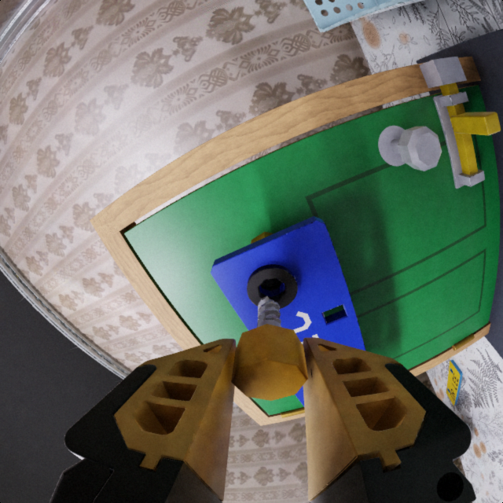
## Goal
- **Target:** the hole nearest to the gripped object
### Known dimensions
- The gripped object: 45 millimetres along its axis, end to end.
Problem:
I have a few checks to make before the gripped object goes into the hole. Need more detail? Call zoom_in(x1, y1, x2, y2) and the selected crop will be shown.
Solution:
zoom_in(210, 270, 330, 390)
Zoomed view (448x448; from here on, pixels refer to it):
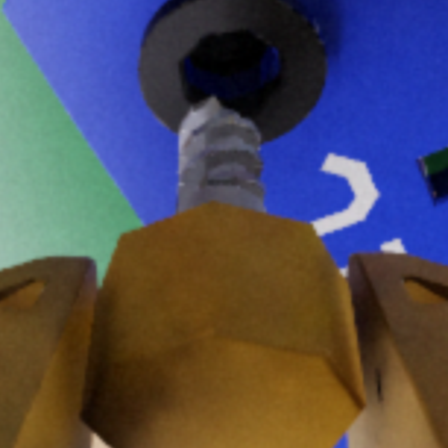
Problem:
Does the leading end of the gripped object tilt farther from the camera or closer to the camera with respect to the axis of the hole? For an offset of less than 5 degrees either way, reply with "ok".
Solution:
ok
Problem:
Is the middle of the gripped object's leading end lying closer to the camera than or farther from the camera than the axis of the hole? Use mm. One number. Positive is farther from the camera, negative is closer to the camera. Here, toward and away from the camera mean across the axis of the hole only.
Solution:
5.8
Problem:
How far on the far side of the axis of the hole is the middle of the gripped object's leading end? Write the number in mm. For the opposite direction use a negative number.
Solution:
5.8
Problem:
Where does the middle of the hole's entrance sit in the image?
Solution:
x=232, y=75
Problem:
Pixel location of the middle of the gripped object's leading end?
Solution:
x=219, y=125
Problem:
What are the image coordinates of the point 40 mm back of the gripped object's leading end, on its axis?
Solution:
x=222, y=380
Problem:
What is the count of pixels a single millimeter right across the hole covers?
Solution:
7.9
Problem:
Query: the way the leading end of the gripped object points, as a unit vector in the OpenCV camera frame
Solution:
[0.05, -0.42, 0.91]
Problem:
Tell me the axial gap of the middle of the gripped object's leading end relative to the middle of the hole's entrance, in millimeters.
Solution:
2.6 mm
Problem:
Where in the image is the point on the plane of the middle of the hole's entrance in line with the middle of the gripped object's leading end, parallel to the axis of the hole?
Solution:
x=219, y=113
